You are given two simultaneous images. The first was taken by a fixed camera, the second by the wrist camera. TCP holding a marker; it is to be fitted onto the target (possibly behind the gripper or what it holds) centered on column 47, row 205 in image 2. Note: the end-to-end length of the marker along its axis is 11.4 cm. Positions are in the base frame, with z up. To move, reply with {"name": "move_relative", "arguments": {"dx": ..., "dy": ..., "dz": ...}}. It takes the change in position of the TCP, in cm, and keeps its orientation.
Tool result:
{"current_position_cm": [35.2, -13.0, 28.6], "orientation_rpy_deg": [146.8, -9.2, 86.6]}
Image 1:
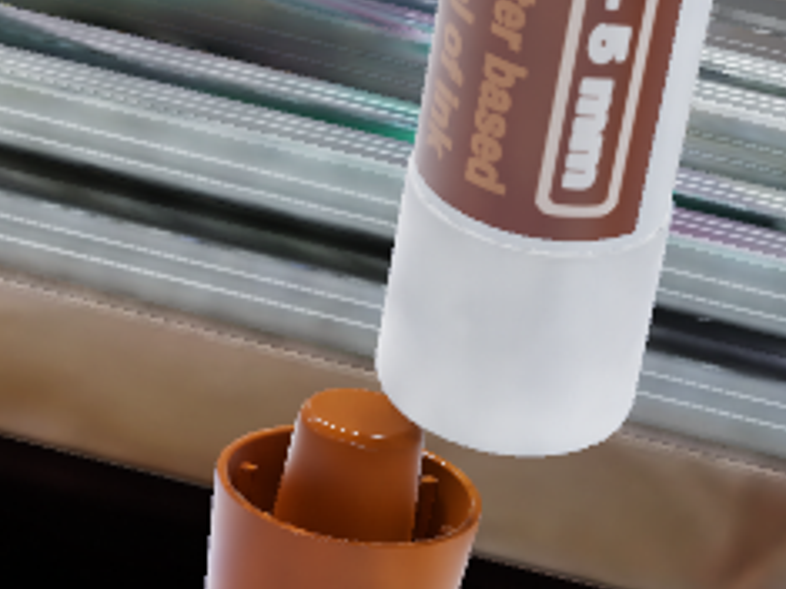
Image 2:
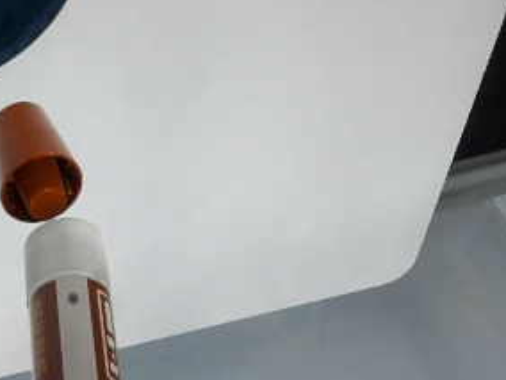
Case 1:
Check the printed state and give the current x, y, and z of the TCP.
[35.2, -13.0, 28.6]
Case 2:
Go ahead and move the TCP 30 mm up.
{"name": "move_relative", "arguments": {"dx": 0.0, "dy": 0.0, "dz": 3.0}}
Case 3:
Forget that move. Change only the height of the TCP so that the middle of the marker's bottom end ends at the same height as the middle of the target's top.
{"name": "move_relative", "arguments": {"dx": 0.0, "dy": 0.0, "dz": -0.4}}
